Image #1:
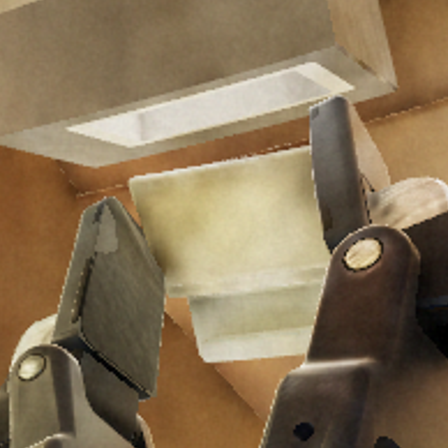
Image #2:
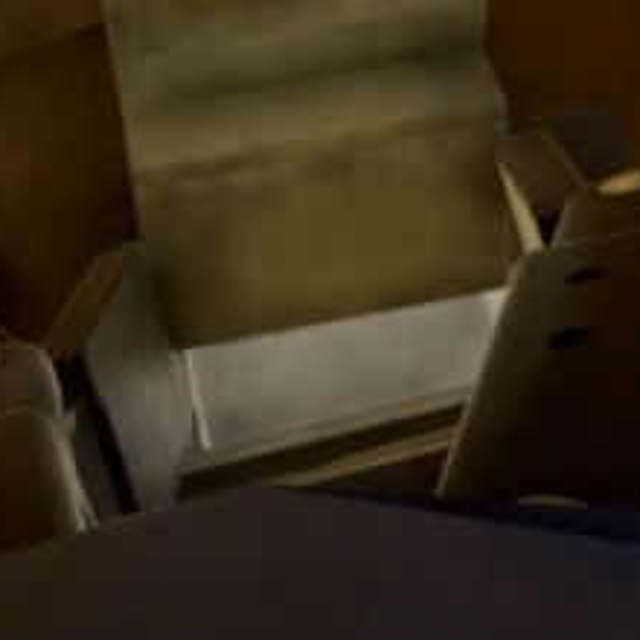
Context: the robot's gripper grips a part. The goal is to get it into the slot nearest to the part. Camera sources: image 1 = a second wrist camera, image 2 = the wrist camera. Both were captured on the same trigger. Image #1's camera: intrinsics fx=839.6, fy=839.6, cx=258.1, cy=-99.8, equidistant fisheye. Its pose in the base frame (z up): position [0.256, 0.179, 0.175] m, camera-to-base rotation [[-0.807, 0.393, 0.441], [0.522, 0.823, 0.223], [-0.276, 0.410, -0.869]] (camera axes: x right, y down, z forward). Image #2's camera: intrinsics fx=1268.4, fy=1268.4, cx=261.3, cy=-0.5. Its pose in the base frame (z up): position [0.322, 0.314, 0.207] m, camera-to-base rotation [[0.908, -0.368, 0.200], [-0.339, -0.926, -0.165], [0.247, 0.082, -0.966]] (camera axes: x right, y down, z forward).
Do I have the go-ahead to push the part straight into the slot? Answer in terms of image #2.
No. Swing the part's rear end 13° nearer to the camera, pivoting on its leading end. Shift the part 4.2 mm to the right and 5.5 mm nearer to the camera. Then push it straight in.
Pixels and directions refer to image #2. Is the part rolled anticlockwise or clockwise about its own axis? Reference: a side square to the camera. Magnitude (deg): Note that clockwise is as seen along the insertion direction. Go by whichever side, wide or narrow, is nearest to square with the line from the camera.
11° anticlockwise
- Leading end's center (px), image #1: [243, 157]
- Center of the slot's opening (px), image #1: [210, 110]
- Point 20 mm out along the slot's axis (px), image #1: [225, 210]
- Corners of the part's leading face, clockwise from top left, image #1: [125, 178], [168, 169], [358, 133], [334, 141]
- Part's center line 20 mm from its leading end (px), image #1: [263, 254]
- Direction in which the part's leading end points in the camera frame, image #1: [-0.20, -0.94, 0.27]
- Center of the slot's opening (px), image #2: [355, 329]
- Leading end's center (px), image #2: [321, 260]
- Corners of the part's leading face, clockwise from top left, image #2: [143, 230], [463, 172], [511, 291], [162, 359]
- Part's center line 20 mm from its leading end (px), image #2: [318, 154]
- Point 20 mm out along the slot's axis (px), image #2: [356, 266]
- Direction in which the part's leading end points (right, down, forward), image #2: [0.05, 0.75, 0.66]
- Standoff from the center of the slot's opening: 9.3 mm
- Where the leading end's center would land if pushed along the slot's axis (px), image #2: [323, 288]
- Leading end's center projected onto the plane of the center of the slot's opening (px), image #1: [236, 112]
